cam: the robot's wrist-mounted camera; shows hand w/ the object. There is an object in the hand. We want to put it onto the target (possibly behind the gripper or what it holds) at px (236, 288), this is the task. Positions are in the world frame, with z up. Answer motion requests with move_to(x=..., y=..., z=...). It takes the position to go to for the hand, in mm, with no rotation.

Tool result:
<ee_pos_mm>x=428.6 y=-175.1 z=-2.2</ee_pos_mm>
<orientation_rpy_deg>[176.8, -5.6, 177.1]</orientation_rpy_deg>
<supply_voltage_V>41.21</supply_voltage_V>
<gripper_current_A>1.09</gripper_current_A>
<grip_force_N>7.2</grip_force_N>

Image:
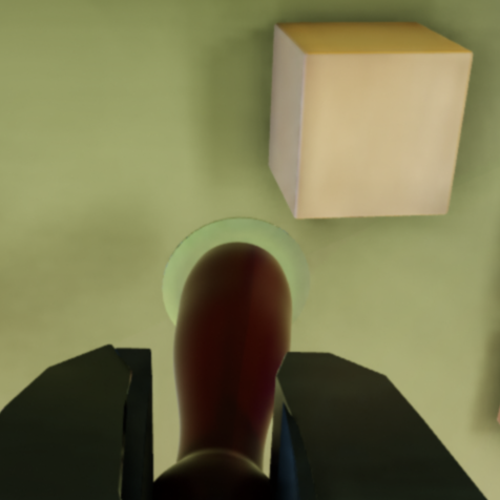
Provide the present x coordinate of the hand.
428.6 mm

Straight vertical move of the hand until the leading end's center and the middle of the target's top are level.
move_to(x=428.6, y=-175.1, z=-38.5)

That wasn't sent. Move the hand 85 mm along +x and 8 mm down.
move_to(x=513.6, y=-175.1, z=-10.2)
